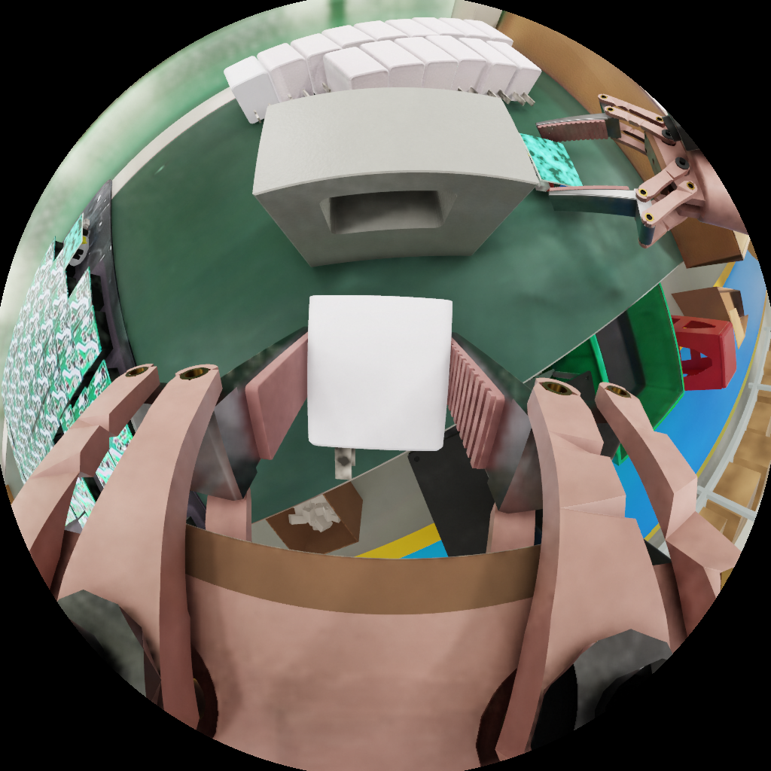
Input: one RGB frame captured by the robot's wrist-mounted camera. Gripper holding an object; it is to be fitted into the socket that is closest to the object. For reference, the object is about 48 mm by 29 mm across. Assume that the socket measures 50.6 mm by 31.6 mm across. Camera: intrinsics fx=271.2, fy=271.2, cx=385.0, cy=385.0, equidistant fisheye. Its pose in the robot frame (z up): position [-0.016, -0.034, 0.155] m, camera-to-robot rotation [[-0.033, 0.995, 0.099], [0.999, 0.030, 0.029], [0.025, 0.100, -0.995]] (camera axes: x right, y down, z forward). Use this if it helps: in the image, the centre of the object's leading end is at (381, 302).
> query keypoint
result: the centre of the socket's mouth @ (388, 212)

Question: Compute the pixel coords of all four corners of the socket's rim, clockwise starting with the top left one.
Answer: (317, 199), (459, 191), (441, 227), (332, 235)

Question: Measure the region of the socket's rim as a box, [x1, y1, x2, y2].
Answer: [317, 191, 459, 235]

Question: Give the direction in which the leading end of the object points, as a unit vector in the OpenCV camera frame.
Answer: [0.04, -0.99, -0.15]

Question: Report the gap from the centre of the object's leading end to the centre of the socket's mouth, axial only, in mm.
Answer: 38

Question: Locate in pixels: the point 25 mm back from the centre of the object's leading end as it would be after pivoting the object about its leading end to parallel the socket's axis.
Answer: (387, 369)

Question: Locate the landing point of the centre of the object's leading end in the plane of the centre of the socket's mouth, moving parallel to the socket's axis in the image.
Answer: (372, 213)

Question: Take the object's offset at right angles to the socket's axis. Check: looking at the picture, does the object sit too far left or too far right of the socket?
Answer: Too far left

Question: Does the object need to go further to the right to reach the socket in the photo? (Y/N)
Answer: Y

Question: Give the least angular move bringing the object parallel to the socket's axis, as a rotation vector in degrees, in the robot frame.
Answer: [0, -3, 7]

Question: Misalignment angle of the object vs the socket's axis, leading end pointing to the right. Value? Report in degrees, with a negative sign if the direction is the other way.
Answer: +8

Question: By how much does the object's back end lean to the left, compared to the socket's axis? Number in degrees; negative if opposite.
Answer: +8

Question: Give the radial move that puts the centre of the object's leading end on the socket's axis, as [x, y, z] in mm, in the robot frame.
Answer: [-0.8, 6.2, -0.4]

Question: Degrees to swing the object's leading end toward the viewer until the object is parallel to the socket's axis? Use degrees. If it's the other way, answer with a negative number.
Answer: -2

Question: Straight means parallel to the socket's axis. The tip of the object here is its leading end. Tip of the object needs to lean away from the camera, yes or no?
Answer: Yes

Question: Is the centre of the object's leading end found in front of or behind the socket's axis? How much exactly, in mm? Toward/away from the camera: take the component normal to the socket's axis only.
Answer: 1 mm in front

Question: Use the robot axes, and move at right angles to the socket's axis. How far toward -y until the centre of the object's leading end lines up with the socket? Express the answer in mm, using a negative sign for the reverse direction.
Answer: -6

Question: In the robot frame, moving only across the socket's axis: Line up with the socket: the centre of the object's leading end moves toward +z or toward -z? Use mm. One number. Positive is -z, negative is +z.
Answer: 0
